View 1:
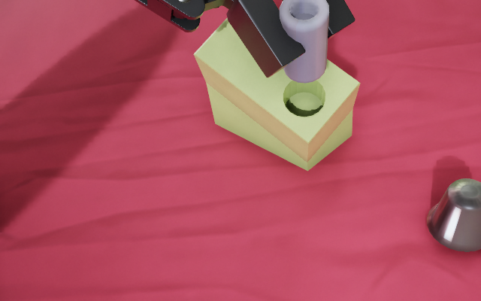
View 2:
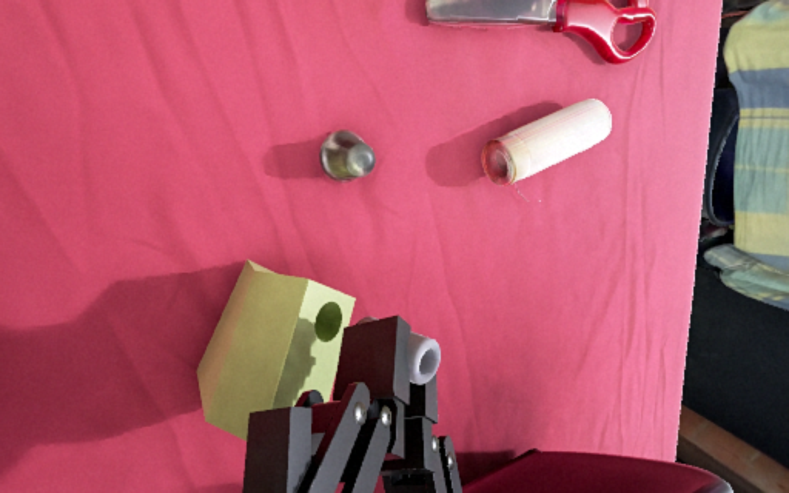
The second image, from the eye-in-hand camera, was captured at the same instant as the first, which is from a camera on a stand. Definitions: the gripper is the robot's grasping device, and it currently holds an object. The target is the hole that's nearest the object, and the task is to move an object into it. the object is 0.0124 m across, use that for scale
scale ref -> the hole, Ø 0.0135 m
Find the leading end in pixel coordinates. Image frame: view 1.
(304, 66)
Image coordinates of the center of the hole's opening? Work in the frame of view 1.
(304, 96)
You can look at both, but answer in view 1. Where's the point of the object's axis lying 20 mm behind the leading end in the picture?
(304, 20)
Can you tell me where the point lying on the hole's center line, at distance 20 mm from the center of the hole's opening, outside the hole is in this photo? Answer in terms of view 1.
(304, 71)
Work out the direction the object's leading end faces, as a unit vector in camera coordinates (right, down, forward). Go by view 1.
[0.12, 0.43, 0.89]
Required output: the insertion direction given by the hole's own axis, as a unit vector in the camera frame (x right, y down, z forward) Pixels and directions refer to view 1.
[0.11, 0.26, 0.96]
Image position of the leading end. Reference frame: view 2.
(363, 335)
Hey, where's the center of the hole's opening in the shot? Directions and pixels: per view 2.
(329, 321)
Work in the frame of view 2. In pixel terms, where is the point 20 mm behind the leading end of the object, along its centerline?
(414, 356)
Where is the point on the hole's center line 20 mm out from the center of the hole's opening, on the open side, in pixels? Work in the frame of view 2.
(378, 332)
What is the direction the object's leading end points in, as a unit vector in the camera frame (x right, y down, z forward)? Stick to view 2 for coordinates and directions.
[-0.73, -0.14, 0.67]
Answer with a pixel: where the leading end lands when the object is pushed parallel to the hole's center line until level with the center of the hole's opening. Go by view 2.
(323, 326)
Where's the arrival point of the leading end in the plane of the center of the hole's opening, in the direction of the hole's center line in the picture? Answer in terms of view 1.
(304, 87)
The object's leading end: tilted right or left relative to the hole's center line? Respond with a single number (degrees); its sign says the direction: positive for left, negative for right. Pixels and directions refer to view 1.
-1
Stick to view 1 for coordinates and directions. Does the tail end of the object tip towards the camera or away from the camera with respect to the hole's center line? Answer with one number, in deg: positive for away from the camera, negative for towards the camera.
11
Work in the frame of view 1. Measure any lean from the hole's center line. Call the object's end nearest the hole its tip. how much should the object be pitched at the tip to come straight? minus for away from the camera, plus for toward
-11°
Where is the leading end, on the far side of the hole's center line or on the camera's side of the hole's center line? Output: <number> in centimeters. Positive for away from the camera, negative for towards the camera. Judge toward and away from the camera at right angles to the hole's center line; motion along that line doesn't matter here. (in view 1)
0.3
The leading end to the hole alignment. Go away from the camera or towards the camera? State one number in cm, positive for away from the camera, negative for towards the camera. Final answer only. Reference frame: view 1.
-0.3
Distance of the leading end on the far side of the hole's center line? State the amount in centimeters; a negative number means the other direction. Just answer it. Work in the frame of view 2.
-0.2
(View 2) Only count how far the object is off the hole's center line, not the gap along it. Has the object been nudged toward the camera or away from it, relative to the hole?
Toward it
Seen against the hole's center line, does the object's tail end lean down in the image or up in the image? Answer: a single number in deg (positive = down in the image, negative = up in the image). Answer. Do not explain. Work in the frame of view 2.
7
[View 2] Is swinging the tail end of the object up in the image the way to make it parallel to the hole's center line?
yes
